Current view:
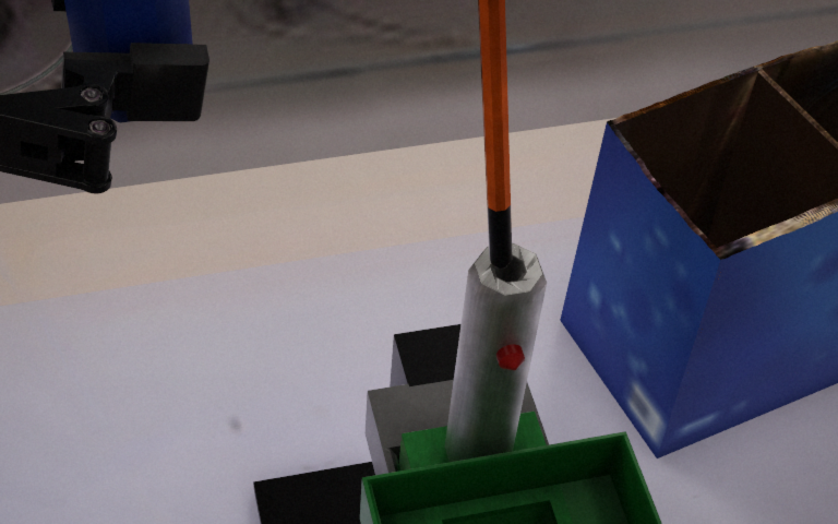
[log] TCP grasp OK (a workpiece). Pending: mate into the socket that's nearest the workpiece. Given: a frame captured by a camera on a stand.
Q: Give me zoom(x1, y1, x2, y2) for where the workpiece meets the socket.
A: zoom(430, 190, 540, 300)
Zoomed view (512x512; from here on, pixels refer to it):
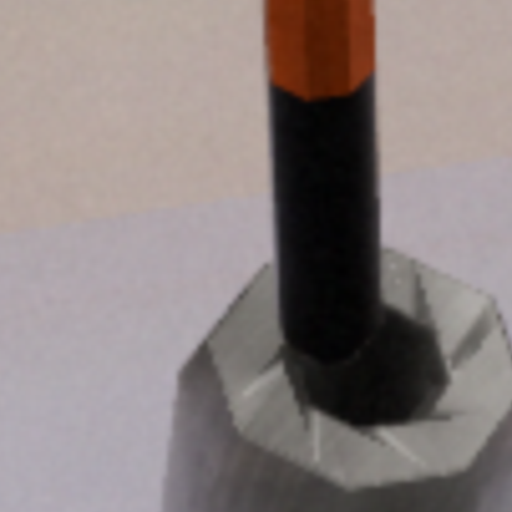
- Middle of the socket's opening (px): [367, 364]
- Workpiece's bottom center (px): [330, 347]
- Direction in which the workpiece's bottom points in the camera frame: [0.07, 0.69, 0.72]
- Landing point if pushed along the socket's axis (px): [327, 368]

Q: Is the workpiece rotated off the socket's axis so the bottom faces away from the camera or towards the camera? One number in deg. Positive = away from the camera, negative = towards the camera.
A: -2.3

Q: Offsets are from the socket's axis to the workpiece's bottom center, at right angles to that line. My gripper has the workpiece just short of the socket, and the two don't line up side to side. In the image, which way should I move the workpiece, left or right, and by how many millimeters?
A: Right, 2.7 mm

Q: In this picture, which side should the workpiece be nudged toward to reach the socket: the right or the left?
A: It should be nudged toward the right.

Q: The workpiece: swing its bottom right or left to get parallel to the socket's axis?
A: Left

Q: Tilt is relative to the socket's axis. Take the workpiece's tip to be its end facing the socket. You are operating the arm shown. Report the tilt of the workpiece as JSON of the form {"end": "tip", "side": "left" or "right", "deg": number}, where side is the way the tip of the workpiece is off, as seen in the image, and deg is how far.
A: {"end": "tip", "side": "right", "deg": 7.7}
